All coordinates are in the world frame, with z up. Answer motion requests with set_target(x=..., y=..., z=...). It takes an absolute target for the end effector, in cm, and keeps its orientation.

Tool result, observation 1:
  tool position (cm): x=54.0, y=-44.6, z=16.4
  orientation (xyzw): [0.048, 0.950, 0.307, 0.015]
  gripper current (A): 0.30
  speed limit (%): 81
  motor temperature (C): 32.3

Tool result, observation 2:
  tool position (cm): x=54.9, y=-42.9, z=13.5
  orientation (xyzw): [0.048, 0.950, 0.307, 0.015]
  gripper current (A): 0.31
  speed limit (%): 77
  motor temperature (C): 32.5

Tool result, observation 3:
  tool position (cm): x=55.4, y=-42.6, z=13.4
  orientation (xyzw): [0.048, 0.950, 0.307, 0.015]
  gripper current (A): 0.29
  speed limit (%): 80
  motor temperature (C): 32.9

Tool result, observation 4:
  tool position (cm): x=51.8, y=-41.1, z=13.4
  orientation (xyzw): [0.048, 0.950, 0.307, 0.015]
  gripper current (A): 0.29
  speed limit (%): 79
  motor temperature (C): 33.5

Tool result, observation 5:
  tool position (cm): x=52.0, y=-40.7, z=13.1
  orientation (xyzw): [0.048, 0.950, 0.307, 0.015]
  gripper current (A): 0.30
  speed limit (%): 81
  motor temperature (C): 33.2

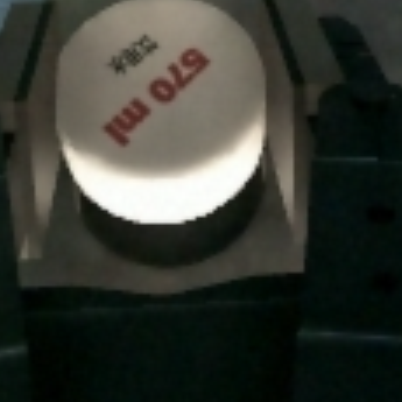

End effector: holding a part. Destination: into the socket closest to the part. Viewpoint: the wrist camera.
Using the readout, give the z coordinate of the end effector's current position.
13.1
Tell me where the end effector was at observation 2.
x=54.9, y=-42.9, z=13.5
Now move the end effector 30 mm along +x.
set_target(x=55.0, y=-40.7, z=13.1)
